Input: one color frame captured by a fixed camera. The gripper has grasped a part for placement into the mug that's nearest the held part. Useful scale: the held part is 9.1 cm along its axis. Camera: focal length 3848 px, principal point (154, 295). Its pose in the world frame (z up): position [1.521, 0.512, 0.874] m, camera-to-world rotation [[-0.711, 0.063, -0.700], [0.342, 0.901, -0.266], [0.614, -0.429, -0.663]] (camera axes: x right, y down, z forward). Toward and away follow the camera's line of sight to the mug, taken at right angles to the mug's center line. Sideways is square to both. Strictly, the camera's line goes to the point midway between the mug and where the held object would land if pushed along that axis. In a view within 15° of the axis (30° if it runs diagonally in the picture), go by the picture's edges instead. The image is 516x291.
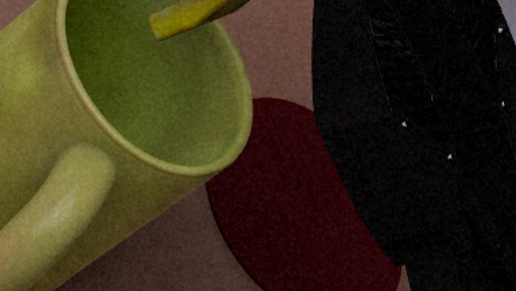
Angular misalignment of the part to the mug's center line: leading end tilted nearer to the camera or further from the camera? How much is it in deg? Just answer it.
1° nearer

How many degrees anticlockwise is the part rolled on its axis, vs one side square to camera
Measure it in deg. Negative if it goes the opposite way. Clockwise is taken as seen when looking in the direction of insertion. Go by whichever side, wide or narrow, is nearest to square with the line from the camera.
0

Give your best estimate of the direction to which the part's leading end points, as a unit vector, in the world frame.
[0.10, -0.19, -0.98]

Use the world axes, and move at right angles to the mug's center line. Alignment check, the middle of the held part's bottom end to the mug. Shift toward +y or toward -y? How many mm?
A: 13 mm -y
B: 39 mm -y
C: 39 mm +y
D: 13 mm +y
D

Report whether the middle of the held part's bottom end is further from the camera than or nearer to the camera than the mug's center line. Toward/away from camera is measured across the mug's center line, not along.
further

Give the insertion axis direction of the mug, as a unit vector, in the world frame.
[0.00, 0.00, -1.00]

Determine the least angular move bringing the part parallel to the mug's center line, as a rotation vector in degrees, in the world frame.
[11, 6, 0]

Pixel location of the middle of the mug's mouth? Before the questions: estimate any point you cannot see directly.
(158, 62)

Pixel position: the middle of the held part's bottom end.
(169, 22)

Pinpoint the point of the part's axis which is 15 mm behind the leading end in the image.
(204, 8)

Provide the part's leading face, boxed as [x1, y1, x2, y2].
[144, 2, 194, 43]

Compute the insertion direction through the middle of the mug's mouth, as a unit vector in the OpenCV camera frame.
[-0.61, 0.43, 0.66]

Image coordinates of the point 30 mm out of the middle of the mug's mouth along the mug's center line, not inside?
(217, 17)

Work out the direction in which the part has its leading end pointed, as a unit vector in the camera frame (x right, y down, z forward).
[-0.74, 0.25, 0.63]

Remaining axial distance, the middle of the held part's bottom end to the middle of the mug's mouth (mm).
3 mm

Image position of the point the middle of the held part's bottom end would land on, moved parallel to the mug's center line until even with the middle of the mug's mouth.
(163, 27)

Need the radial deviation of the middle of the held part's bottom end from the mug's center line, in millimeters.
15
